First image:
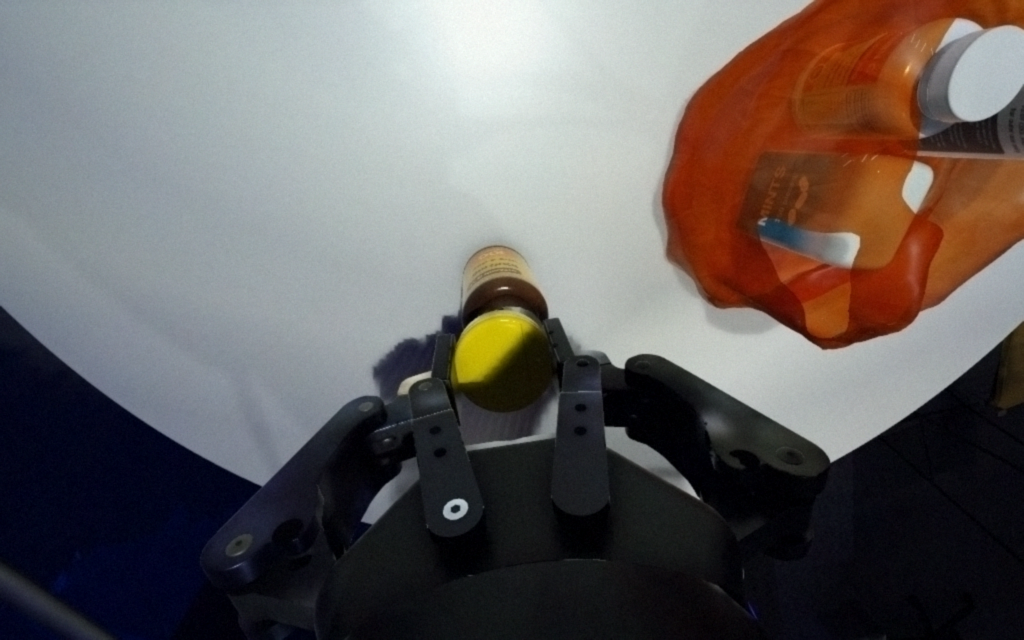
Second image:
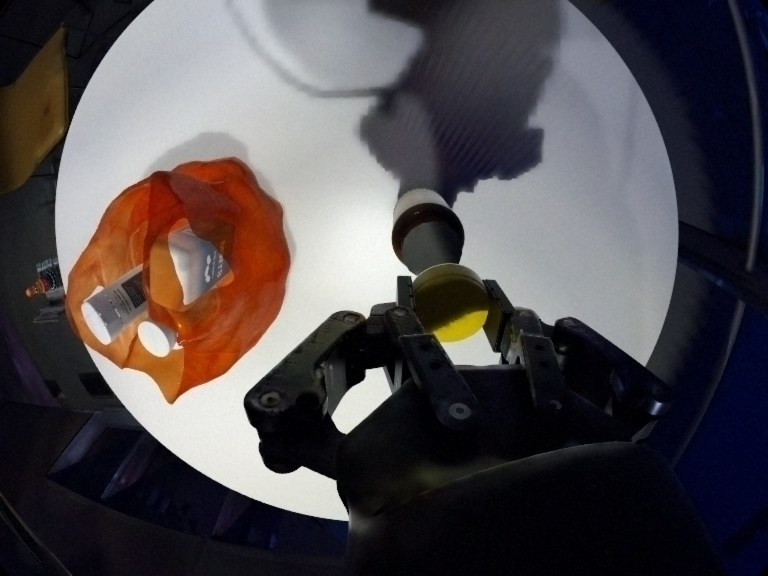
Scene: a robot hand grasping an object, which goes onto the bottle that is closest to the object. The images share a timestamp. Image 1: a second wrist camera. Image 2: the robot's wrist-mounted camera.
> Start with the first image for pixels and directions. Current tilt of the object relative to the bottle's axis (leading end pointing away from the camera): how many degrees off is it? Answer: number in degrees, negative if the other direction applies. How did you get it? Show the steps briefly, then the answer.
Leading end at (502,355)
10 mm back along its center line: (503,363)
If it were straight, that would be at (504,367)
The difference has a component of 4.3 px nearer to the camera
At about 2.16 px/mm, that's 4.3 / 2.16 = 2.0 mm
Its back end leans asin(2.0 / 10) = 12° that way, so its leading end points further from the camera
=> 12

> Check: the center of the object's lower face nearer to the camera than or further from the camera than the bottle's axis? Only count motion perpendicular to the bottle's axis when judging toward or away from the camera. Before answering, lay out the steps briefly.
The first image: leading end at (502,355), bottle at (510,339)
The second image: leading end at (446,296), bottle at (432,251)
Let g be the gap along the axis, d the offset away from the first image's camera, and s the offset to the right in the first image
s ≈ -4.6 mm
In the first image it looks 6.0 mm out along the axis: 0.45 g + 0.89 d + 0.02 s = 6.0
In the second image it looks 23.9 mm out along the axis: 0.33 g - 0.89 d - 0.31 s = 23.9
Solving: g = 36.6 mm, d = -11.7 mm
=> Nearer

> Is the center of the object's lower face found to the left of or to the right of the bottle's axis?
Left
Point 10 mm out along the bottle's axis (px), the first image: (511,348)
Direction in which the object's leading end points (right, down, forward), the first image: [-0.05, -0.21, 0.98]
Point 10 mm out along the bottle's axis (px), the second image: (433,257)
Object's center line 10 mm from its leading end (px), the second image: (449,308)
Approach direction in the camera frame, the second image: [0.04, -0.42, 0.91]
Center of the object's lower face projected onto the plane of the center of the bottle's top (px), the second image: (438,269)
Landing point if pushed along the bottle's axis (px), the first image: (497,321)

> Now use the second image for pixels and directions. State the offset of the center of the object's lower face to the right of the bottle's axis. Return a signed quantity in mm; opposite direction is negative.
0.5
